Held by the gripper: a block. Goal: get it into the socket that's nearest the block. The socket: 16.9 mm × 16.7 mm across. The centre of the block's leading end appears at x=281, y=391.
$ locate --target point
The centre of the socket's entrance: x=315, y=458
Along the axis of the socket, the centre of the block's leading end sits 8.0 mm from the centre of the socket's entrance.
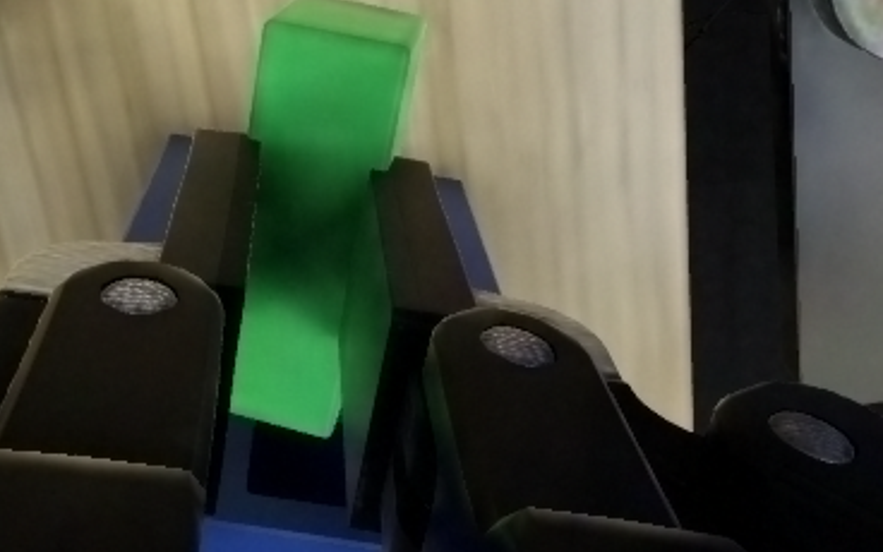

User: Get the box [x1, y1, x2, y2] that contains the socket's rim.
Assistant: [245, 409, 384, 513]
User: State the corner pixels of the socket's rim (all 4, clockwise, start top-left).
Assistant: x=255, y=409, x=377, y=427, x=384, y=513, x=245, y=493
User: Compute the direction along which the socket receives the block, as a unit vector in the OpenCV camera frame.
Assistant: [-0.16, 0.93, 0.34]
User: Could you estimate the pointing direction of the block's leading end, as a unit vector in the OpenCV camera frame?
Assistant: [-0.16, 0.93, 0.33]
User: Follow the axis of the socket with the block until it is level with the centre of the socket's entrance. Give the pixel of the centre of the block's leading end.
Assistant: x=272, y=442
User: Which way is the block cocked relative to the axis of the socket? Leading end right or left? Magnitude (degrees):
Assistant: 0 degrees
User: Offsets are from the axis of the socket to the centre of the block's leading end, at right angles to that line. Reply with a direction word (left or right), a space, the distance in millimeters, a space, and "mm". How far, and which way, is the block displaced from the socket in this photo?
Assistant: left 6 mm
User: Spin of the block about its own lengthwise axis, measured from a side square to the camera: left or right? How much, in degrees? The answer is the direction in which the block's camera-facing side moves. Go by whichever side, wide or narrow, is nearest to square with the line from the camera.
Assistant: left, 9 degrees
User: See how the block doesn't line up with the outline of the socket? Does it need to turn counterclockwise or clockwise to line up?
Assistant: counterclockwise
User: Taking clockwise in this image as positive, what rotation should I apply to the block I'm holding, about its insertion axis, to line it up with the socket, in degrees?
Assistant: -13°
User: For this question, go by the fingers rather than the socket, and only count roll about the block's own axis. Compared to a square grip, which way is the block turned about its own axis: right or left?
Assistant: left
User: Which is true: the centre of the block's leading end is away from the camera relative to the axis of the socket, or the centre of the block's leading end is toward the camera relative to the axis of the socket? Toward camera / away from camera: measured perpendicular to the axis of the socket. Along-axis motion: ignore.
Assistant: away
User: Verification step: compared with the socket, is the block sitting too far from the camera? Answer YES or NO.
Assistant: YES
